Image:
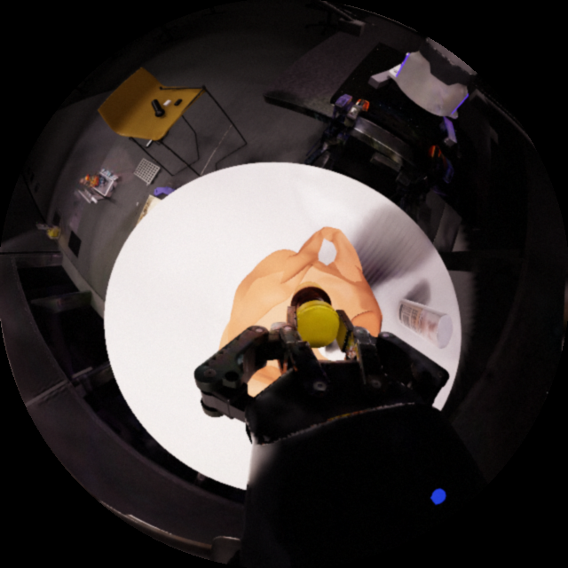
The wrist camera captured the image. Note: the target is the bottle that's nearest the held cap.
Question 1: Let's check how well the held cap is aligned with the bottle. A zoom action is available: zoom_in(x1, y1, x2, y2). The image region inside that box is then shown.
zoom_in(250, 260, 350, 360)
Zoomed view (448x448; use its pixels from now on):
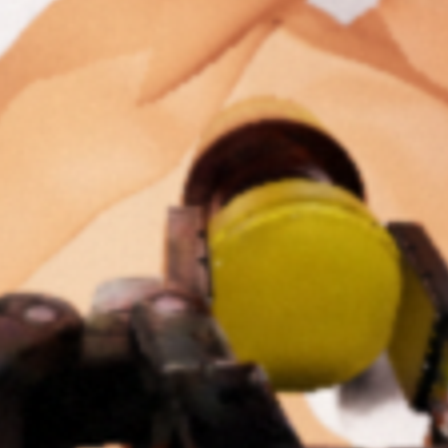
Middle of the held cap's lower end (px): (292, 275)
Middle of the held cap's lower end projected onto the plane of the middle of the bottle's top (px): (282, 234)
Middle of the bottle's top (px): (279, 234)
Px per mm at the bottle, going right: 4.3
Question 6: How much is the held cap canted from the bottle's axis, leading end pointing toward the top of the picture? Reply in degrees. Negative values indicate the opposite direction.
10
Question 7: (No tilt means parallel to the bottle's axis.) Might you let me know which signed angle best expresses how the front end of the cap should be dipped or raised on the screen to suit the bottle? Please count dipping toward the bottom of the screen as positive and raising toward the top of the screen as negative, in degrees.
+10°
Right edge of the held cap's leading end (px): (391, 271)
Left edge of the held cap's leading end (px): (189, 277)
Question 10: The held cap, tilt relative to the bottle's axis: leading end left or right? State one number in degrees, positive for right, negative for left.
-4
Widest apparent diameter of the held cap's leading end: 204 px
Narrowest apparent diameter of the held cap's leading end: 178 px
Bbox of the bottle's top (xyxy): [212, 168, 345, 297]
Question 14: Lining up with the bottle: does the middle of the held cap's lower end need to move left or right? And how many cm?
Left, 0.07 cm
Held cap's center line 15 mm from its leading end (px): (302, 311)
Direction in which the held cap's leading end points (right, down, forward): [0.01, -0.26, 0.97]
